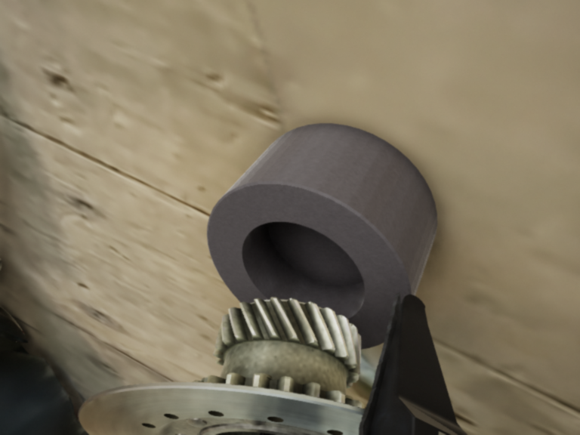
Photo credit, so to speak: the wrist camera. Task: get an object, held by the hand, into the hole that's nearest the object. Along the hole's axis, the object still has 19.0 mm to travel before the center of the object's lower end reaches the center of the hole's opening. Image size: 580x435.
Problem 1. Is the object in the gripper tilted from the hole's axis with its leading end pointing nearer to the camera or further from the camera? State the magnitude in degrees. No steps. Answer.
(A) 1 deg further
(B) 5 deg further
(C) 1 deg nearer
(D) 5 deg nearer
D
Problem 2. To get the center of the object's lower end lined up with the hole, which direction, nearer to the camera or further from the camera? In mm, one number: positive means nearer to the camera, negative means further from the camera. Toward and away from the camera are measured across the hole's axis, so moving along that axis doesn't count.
3.9
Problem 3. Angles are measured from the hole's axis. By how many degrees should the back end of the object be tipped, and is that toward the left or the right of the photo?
19°, toward the left.
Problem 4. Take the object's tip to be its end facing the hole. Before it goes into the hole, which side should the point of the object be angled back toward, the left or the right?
It should be angled back toward the right.
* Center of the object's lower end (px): (291, 329)
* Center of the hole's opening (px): (300, 275)
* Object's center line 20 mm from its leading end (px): (282, 387)
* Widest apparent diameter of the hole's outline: 134 px
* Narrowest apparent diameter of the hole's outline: 85 px
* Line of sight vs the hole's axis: 51 deg
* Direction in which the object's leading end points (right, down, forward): [0.14, -0.76, 0.63]
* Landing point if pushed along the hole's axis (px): (312, 290)
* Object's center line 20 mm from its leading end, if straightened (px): (264, 377)
